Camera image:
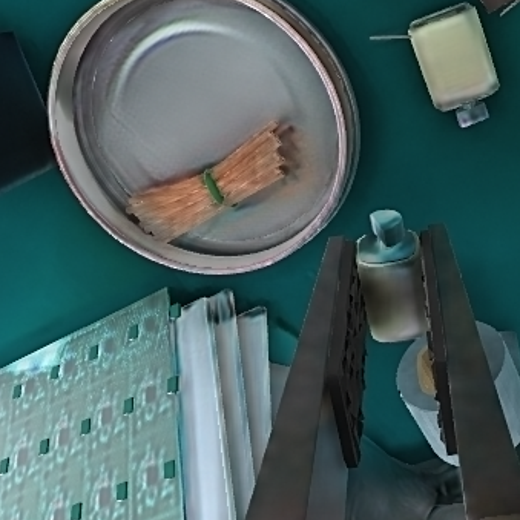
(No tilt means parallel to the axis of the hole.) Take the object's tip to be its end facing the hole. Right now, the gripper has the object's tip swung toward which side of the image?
Left
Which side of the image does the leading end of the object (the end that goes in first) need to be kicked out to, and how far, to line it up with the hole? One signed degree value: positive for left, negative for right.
-14.5°
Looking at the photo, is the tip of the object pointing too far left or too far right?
It's pointing too far left.
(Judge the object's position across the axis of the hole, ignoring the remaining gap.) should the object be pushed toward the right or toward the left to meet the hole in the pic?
toward the right
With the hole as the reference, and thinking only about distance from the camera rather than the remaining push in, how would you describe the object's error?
Closer to the camera than the target
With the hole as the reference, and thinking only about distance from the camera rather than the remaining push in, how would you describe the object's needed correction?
Further from the camera
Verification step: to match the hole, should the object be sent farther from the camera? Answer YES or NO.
YES
